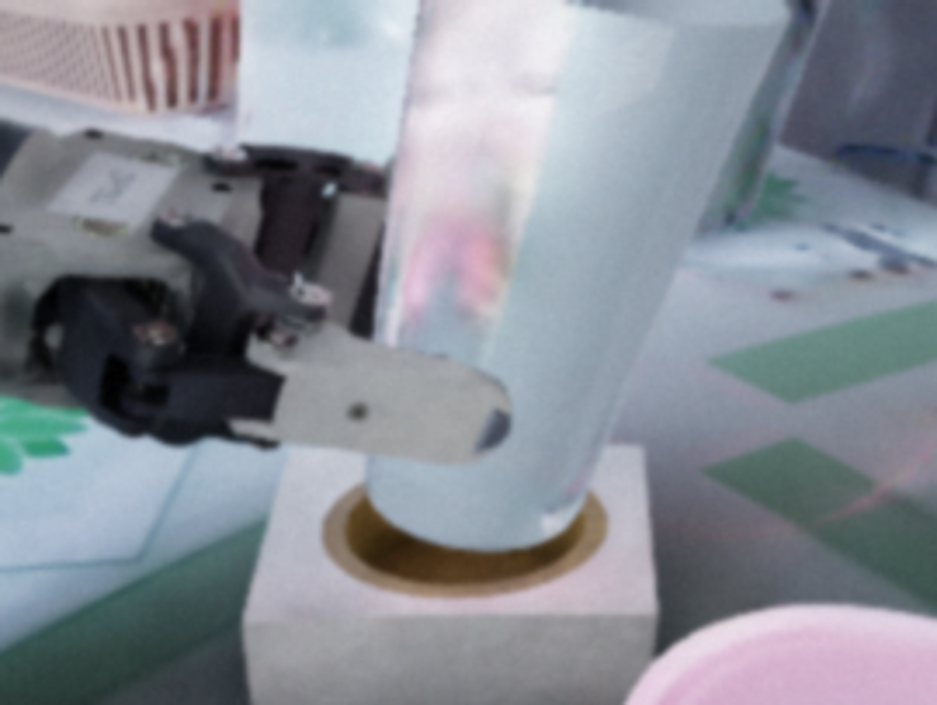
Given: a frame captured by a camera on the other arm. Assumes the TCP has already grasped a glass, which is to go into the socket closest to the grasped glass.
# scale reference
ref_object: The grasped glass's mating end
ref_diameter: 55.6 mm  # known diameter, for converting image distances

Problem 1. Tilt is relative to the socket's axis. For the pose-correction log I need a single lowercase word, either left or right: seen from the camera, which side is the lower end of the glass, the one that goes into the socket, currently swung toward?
left
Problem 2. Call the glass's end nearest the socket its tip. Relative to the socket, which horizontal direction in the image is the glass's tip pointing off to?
Left
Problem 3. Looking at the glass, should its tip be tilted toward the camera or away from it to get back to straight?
toward
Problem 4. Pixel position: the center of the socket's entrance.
[464, 521]
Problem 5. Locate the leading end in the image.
[472, 491]
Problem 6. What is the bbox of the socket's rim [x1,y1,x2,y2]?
[344, 465, 584, 585]
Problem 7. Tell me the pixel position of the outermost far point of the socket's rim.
[466, 465]
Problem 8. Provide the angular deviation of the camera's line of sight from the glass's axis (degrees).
56°
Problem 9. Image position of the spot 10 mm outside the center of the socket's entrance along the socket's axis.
[465, 486]
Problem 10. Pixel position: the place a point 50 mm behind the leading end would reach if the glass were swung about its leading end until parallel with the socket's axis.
[480, 304]
